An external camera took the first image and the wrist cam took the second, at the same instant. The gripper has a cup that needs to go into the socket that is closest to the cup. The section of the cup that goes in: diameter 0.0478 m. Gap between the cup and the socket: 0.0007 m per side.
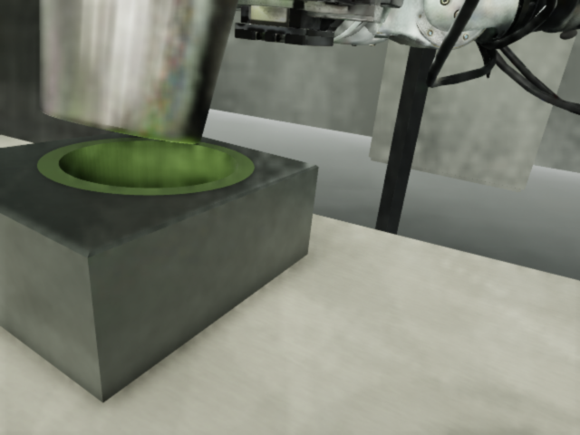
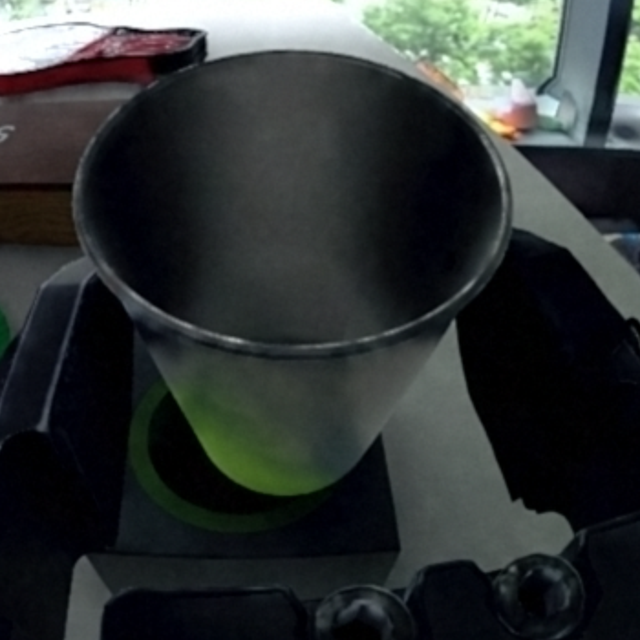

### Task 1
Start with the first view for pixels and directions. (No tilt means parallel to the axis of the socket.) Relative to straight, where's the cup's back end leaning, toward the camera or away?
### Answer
It's leaning away from the camera.

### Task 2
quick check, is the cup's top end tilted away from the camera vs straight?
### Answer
yes

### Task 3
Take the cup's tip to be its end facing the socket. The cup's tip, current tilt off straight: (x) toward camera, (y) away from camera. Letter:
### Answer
x

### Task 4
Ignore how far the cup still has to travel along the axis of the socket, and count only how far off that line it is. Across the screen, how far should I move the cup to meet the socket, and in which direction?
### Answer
7.5 mm to the right

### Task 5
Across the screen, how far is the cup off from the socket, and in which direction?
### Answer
7.5 mm to the left

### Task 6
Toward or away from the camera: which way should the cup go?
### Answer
Toward the camera

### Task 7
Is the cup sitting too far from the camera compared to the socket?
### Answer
Yes

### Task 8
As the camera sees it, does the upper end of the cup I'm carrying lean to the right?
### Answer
Yes
